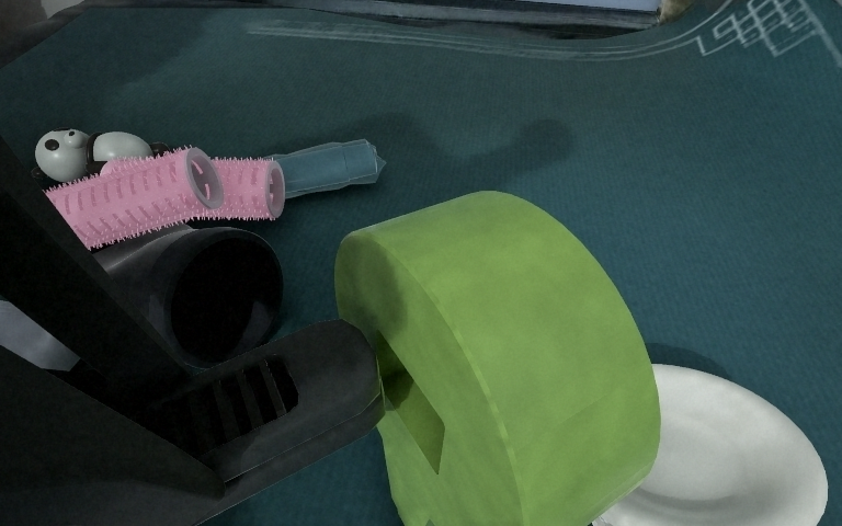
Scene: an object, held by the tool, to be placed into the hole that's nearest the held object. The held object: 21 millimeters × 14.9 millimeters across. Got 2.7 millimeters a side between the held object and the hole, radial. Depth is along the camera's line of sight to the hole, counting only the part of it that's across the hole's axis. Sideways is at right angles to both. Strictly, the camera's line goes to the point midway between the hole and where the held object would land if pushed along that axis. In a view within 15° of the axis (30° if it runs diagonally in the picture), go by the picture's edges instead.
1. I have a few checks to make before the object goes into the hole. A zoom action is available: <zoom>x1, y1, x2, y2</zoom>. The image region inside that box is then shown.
<zoom>200, 166, 560, 526</zoom>
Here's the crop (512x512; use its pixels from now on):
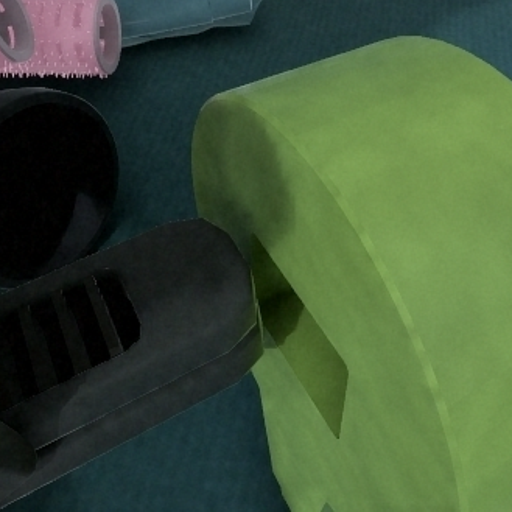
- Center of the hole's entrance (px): (294, 333)
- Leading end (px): (246, 279)
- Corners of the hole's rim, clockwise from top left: (250, 228), (349, 369), (338, 442), (253, 307)
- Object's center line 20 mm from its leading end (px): (115, 342)
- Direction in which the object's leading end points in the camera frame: [0.87, -0.37, 0.32]
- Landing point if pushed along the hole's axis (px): (266, 270)
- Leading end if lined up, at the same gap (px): (274, 344)
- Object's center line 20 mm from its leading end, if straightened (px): (114, 339)
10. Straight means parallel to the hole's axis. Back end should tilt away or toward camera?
toward
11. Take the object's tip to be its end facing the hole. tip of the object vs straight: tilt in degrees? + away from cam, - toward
-6.0°
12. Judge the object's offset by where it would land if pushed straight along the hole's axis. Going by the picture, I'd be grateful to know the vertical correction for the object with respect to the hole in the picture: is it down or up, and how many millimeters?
Down, 10 mm
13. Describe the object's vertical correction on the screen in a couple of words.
Move it down
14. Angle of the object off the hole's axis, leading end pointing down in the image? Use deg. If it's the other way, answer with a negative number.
-0.7
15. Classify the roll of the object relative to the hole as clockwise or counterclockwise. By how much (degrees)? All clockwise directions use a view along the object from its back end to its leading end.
2.7° counterclockwise
